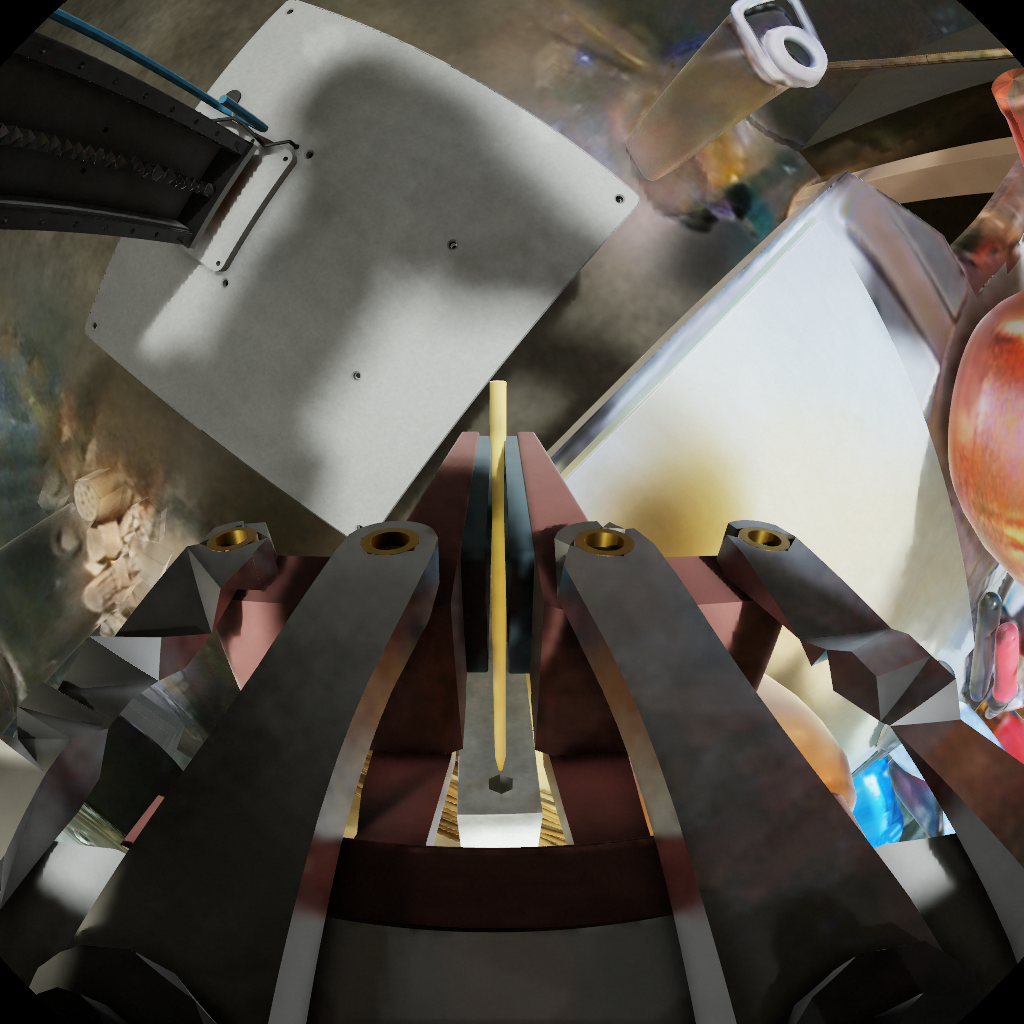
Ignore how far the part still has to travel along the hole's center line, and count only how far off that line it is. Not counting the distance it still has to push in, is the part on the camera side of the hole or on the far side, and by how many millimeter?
On the far side, 5 mm.
